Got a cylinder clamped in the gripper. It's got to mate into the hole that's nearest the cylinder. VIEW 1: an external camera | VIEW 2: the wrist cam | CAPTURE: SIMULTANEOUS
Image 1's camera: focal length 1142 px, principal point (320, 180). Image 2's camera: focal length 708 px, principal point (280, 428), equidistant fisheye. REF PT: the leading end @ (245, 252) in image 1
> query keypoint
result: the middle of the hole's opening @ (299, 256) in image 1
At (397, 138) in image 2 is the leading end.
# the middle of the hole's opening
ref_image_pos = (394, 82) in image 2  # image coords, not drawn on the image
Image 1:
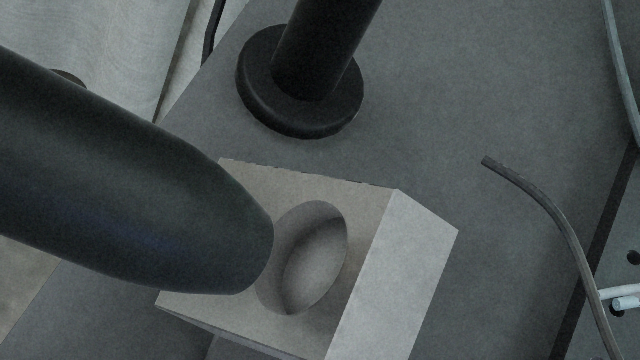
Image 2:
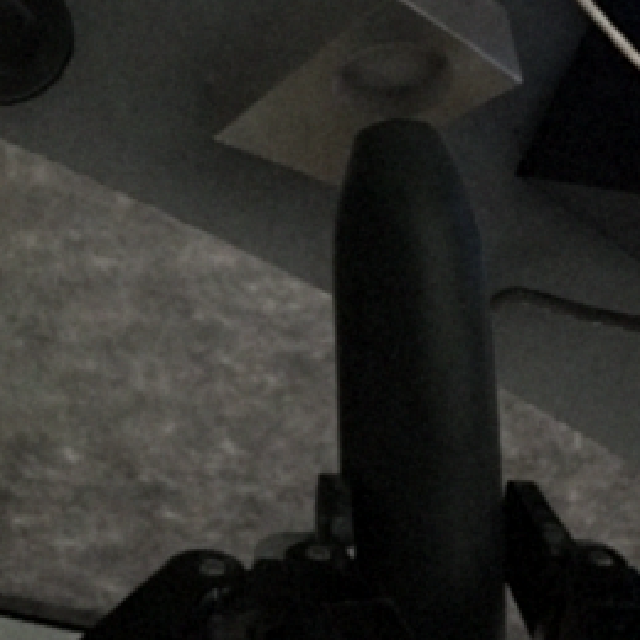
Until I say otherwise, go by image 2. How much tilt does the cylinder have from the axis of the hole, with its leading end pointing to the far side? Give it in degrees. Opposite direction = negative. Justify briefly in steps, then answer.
Leading end at (397, 138)
50 mm back along its center line: (412, 315)
If it were straight, that would be at (412, 310)
The difference has a component of 5.0 px to the far side
At about 1.38 px/mm, that's 5.0 / 1.38 = 3.6 mm
Its rear end leans asin(3.6 / 50) = 4° that way, so its leading end points to the near side
So: -4

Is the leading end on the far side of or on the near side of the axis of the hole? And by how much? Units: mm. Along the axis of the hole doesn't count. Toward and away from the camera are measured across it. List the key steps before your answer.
Image 2: leading end at (397, 138), hole at (394, 82)
Image 1: leading end at (245, 252), hole at (299, 256)
Let g be the gap along the axis, d the offset away from image 2's camera, and s the offset to the right in image 2
s ≈ -0.9 mm
In image 2 it looks 15.1 mm out along the axis: 0.79 g + 0.62 d = 15.1
In image 1 it looks 6.0 mm across the axis (down is positive): 0.85 d + 0.52 s = 6.0
Solving: g = 13.1 mm, d = 7.6 mm
So: far side, 7.6 mm

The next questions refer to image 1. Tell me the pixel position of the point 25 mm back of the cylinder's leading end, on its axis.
(172, 219)

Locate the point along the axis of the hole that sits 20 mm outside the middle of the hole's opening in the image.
(248, 228)

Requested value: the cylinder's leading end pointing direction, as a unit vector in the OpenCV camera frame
[0.70, 0.37, 0.61]

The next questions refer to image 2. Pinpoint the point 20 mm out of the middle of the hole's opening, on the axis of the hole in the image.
(401, 143)

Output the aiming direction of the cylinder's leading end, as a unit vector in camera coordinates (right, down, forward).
[-0.03, -0.99, 0.12]

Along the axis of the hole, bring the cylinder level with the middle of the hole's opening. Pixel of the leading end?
(392, 99)

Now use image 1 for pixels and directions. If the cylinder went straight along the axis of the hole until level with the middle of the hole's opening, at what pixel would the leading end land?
(278, 270)
